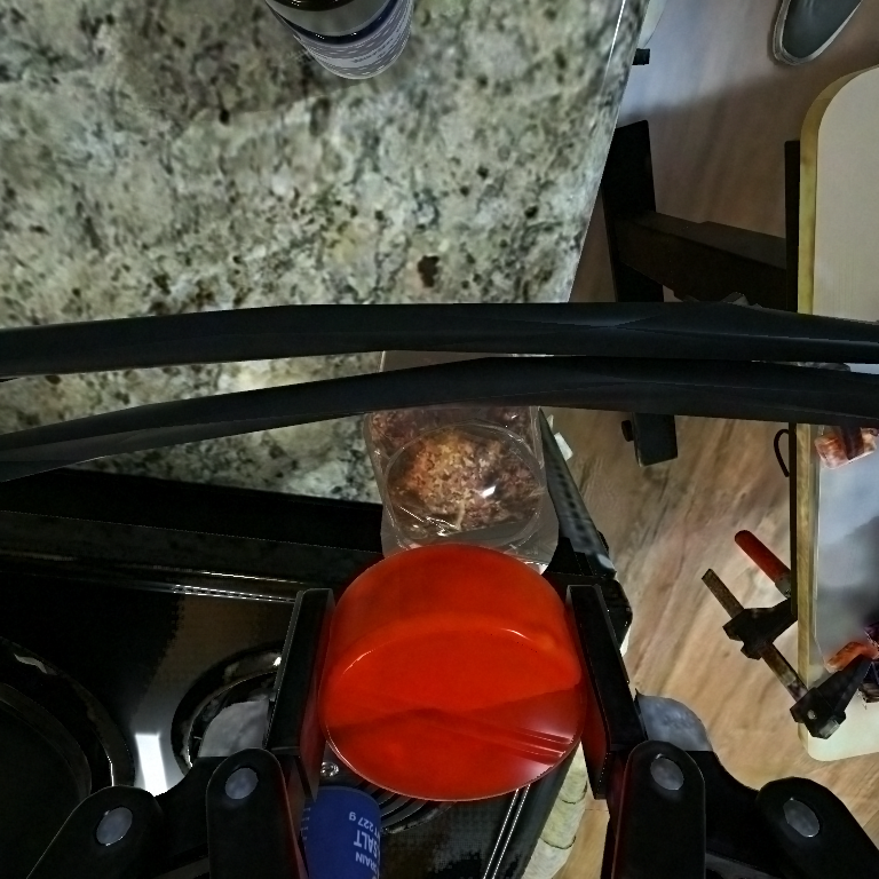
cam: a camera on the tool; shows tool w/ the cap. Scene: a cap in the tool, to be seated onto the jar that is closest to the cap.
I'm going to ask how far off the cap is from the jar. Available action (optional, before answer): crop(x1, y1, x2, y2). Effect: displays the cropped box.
crop(220, 390, 600, 770)
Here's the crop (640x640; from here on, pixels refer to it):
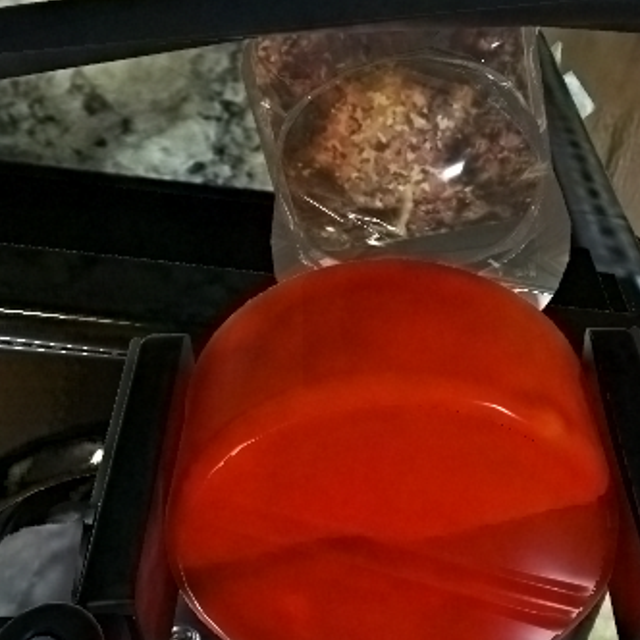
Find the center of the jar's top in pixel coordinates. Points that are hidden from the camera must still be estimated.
[420, 250]
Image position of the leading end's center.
[388, 419]
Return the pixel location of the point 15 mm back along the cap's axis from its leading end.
[391, 510]
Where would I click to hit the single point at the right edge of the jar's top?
[573, 238]
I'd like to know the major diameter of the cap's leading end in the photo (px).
401
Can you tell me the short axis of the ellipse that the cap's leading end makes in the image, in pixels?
295
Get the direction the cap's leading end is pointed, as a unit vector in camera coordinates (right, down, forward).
[-0.01, -0.45, 0.89]
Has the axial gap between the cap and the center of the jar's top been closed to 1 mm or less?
No
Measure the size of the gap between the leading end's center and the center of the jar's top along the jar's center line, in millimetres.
31
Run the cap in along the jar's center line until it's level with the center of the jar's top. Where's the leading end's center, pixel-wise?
[380, 277]
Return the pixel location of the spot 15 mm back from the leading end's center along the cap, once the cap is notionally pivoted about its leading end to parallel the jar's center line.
[393, 510]
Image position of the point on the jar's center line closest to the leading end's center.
[436, 388]
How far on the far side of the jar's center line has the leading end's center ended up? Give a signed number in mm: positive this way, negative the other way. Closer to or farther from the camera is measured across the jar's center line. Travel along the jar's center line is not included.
5
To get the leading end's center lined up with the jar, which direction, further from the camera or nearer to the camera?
Nearer
